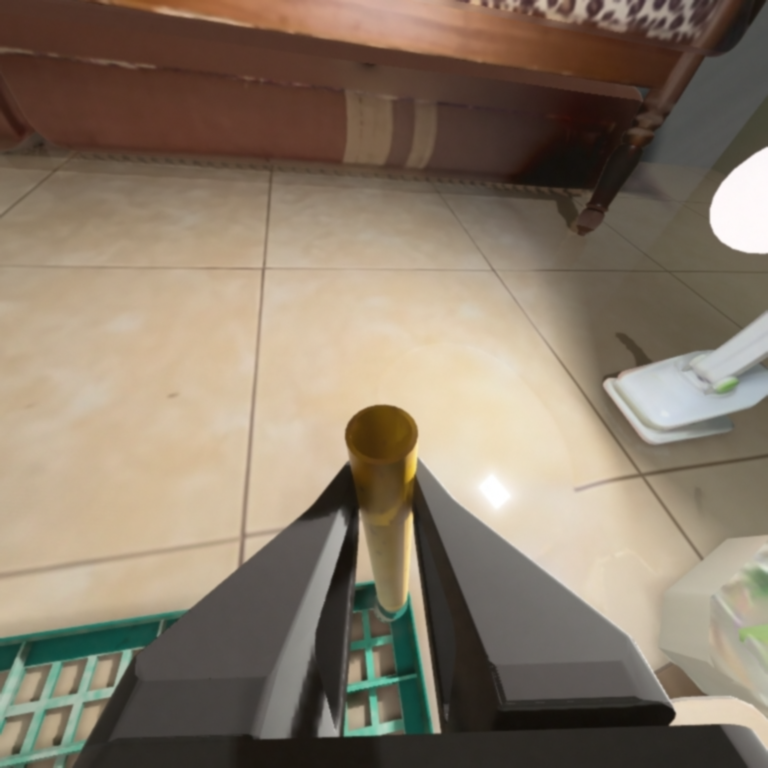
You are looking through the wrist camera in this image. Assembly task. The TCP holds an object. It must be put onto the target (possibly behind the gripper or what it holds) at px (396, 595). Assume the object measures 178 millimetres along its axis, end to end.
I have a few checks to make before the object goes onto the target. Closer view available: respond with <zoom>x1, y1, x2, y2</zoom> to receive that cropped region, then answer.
<zoom>340, 530, 440, 630</zoom>
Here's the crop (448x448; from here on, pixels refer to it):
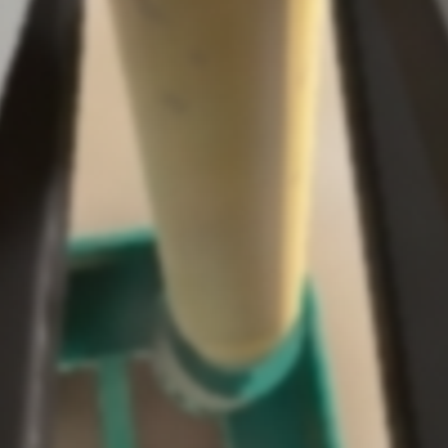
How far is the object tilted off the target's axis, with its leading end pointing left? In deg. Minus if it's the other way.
-9
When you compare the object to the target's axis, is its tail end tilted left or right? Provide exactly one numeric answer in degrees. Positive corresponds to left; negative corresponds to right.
+9
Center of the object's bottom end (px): (234, 283)
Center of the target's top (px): (254, 293)
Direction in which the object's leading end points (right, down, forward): [0.03, 0.70, 0.71]
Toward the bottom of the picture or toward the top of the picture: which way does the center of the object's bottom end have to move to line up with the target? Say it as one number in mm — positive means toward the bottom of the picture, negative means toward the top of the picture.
-0.1
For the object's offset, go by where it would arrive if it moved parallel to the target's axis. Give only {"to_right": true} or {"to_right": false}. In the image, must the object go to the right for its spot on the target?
{"to_right": true}
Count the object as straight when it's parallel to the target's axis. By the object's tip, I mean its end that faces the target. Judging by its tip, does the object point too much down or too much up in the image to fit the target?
down
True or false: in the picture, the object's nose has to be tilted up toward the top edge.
True
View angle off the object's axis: 12 degrees
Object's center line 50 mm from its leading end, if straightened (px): (292, 221)
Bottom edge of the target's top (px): (256, 355)
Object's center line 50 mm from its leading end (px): (227, 185)
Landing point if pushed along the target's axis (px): (225, 293)
